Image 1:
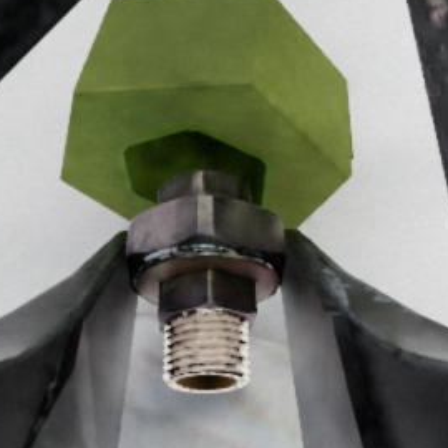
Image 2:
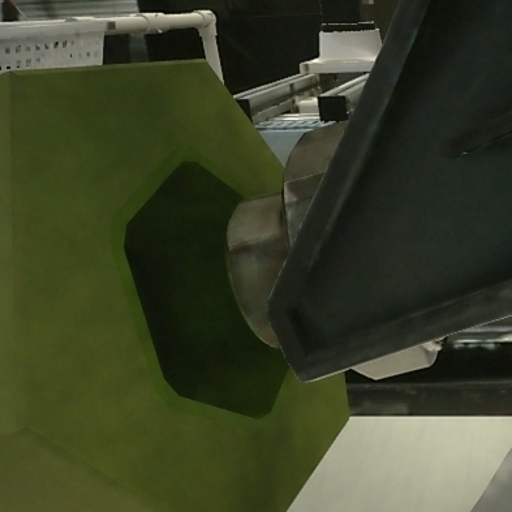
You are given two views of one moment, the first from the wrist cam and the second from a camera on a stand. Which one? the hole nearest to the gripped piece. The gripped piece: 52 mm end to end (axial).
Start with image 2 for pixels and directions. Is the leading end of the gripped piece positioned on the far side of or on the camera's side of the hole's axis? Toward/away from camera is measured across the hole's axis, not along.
far side
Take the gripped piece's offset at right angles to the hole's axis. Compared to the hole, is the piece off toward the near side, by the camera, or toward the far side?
Toward the far side, 3.8 mm.
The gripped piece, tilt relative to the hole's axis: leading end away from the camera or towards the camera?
towards
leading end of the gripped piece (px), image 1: (206, 192)
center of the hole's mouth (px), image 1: (195, 179)
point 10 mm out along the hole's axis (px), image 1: (190, 208)
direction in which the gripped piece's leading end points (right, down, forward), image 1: [-0.01, -0.79, 0.62]
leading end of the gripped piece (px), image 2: (262, 278)
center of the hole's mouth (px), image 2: (227, 290)
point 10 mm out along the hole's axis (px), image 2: (278, 277)
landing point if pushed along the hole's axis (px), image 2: (239, 284)
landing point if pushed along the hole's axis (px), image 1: (208, 179)
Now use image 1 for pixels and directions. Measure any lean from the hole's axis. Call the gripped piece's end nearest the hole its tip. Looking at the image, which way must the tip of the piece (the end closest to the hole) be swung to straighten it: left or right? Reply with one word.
right
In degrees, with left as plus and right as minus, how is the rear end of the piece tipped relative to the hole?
-8°
